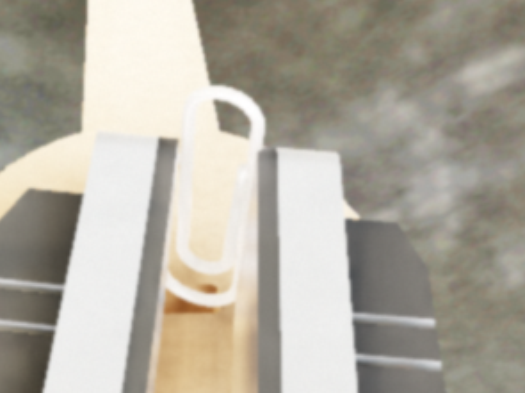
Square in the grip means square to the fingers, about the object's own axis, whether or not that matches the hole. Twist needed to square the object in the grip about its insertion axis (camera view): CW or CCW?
CCW
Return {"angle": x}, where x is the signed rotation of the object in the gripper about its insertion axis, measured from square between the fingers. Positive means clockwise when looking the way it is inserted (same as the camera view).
{"angle": 13}
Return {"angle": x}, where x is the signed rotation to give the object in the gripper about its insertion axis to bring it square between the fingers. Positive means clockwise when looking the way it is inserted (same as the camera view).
{"angle": -13}
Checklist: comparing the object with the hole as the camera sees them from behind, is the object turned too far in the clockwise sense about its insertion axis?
Yes
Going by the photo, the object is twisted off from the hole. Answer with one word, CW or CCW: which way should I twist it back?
CCW
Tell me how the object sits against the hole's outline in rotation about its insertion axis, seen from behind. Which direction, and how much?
Clockwise, 22 degrees
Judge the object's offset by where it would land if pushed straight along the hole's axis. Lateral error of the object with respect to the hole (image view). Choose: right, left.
Right
